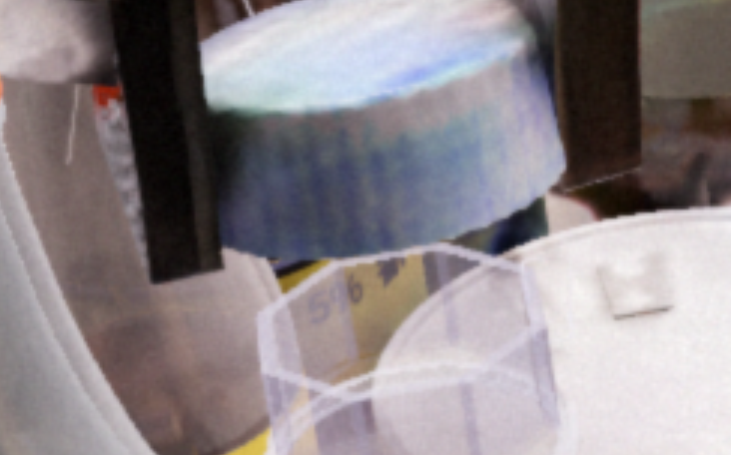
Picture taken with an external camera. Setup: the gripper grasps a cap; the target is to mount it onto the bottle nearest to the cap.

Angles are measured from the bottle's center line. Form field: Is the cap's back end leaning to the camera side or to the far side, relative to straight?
The back end leans 7° to the far side.
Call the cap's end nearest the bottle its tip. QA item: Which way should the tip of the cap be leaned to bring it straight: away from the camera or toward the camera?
The tip should be leaned 7° away from the camera.
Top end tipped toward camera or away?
away
